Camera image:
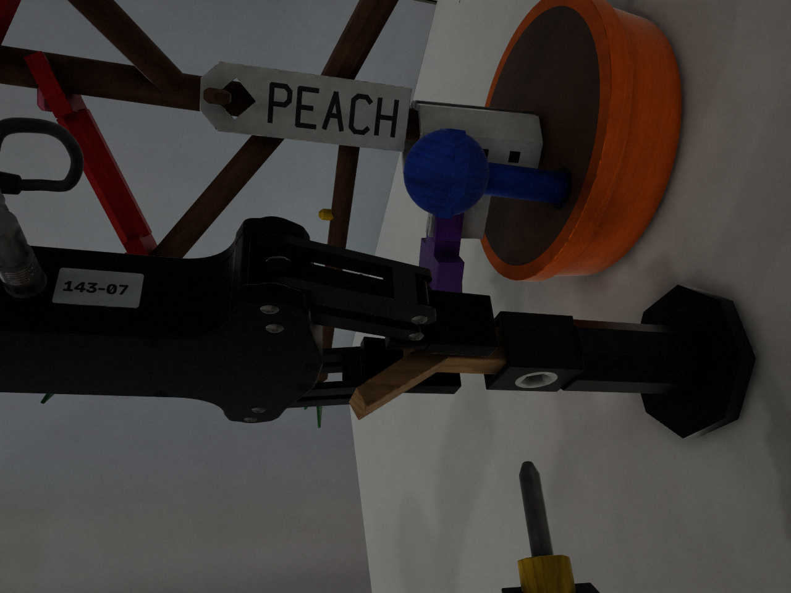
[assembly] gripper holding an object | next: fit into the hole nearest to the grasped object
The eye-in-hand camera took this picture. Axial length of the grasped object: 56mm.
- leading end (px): (527, 462)
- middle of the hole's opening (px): (536, 380)
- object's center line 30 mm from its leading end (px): (544, 565)
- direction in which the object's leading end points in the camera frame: [-0.06, -0.86, 0.50]
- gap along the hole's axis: 26 mm
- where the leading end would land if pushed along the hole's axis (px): (513, 384)
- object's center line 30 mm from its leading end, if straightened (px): (545, 565)
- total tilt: 0.8 degrees
